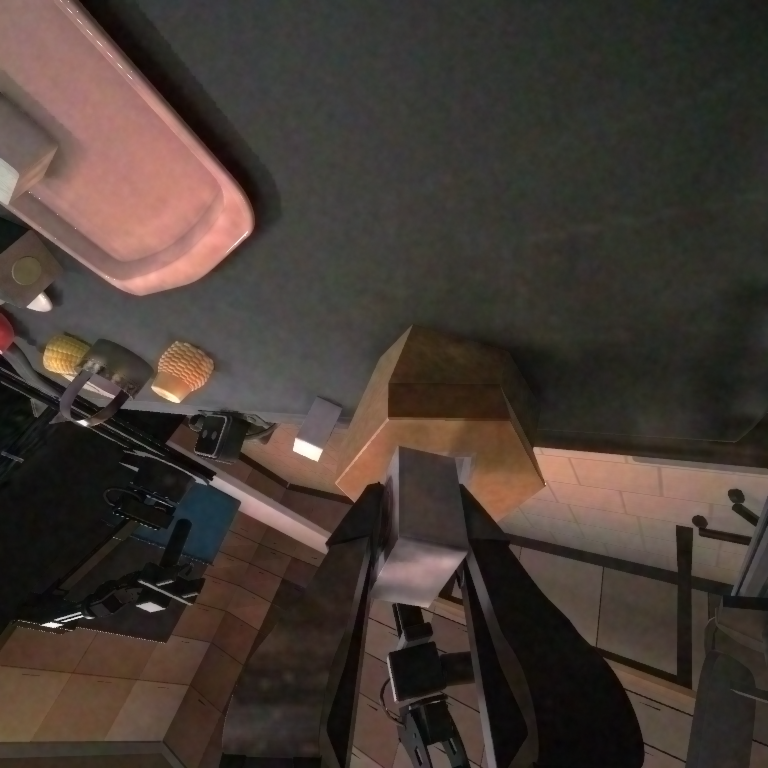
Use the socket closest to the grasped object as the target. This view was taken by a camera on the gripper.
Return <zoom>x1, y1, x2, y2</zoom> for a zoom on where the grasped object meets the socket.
<zoom>230, 320, 550, 640</zoom>
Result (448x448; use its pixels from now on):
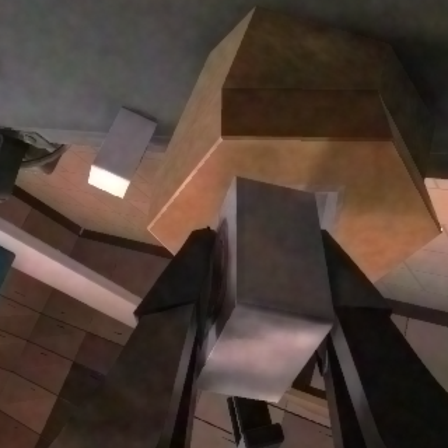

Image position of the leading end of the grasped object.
(253, 227)

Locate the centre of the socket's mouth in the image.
(294, 231)

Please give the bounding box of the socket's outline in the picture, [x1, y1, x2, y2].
[254, 191, 339, 267]

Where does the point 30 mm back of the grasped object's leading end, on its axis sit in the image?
(256, 330)

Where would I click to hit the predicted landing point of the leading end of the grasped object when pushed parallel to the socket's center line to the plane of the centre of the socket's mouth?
(251, 184)

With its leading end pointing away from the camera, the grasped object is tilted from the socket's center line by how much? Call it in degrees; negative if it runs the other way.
+3

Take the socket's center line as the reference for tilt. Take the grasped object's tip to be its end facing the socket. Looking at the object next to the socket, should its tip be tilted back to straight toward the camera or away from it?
Its tip should be tilted back toward the camera.

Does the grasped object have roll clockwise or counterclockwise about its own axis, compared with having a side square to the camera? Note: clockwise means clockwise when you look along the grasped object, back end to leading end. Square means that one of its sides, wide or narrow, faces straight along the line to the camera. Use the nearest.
Clockwise

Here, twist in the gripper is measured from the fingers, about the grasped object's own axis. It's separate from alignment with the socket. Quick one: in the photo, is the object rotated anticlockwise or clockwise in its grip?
It's rotated clockwise in its grip.

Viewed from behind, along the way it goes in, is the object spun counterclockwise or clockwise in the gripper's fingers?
clockwise

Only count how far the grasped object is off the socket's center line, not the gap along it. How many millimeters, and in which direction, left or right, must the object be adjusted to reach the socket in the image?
11.9 mm, right

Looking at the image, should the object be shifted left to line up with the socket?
No

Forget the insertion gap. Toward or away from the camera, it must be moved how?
Away from the camera

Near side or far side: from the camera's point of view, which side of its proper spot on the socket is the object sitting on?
Near side

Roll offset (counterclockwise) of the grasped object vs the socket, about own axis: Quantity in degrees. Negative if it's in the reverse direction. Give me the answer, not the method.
-15

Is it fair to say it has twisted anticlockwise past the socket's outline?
No
